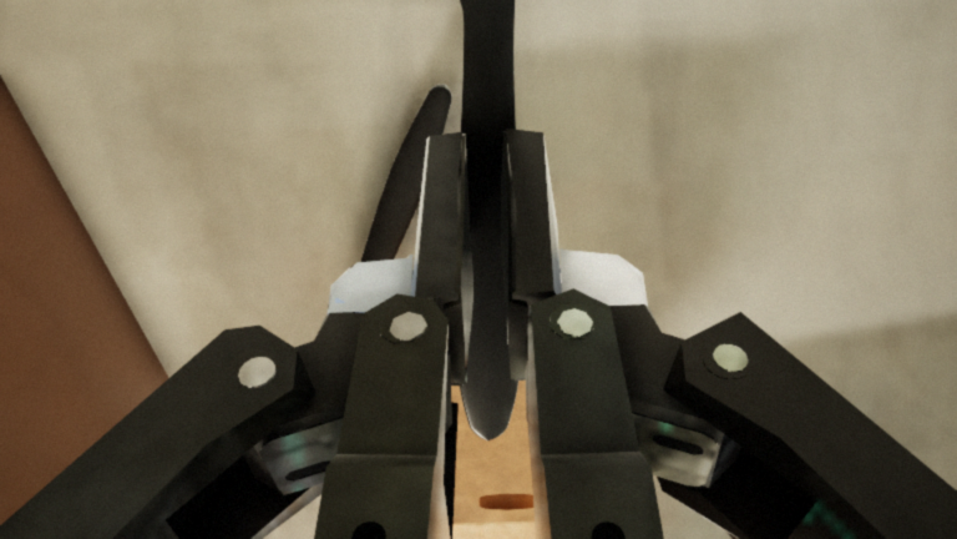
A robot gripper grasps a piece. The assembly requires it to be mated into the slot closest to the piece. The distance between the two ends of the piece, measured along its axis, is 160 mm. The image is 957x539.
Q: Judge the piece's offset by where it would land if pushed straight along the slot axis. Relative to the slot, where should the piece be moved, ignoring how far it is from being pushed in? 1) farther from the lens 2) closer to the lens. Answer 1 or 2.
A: 1
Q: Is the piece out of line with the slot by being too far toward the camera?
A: Yes
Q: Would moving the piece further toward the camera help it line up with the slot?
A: No
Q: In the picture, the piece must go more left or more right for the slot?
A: More right
